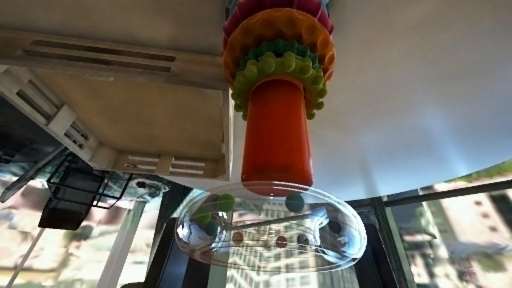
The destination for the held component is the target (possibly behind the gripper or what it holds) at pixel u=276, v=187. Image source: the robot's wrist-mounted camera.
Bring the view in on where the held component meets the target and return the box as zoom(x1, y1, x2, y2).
zoom(140, 48, 380, 288)
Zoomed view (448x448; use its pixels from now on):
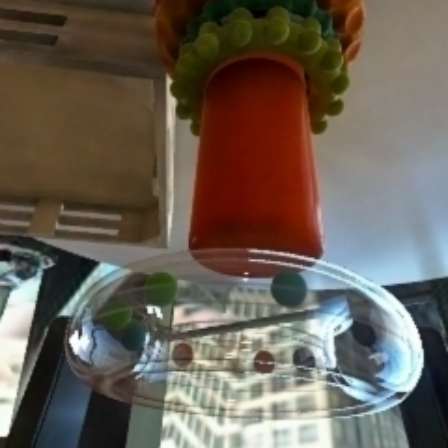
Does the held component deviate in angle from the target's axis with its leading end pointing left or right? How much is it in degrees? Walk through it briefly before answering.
Leading end at (239, 309)
20 mm back along its center line: (237, 392)
If it were straight, that would be at (237, 393)
The difference has a component of 0.2 px left
At about 4.18 px/mm, that's 0.2 / 4.18 = 0.0 mm
Its rear end leans asin(0.0 / 20) = 0° that way
Answer: 0°
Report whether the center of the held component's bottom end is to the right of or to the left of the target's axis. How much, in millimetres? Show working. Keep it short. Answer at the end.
Leading end at (239, 309), target at (255, 259)
Gap along the axis ≈ 14.5 mm
Pushed straight on, it lands at (239, 258)
Its miss has a component of 15.6 px left
Scale that way ≈ 3.43 px/mm
Offset = 15.6 / 3.43 = 4.5 mm
Answer: 4.5 mm left
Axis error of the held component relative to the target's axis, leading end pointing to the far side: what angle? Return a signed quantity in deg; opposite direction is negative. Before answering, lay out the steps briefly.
If it were straight, the held component would be seen about 75° from end-on
It's seen about 71° from end-on
Its rear end leans 75 - 71 = 4° to the near side, so its leading end points to the far side
Answer: +4
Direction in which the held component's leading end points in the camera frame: [0.06, -0.78, 0.62]
